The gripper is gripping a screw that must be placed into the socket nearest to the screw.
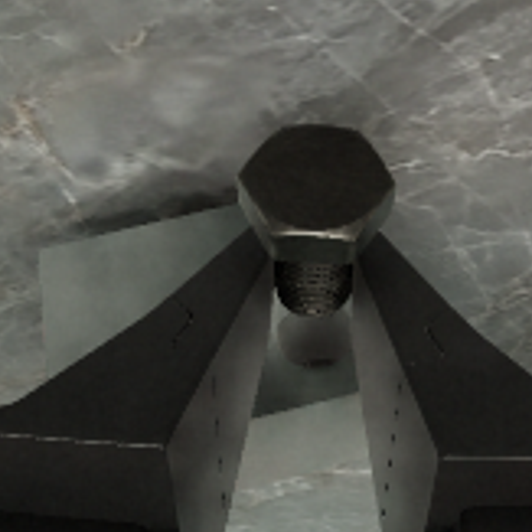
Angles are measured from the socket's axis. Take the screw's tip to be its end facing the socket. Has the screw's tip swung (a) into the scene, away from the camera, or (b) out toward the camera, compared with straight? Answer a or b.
a
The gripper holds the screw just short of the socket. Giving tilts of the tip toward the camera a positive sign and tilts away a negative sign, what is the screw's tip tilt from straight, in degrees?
-8°
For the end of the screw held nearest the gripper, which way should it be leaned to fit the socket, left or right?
left
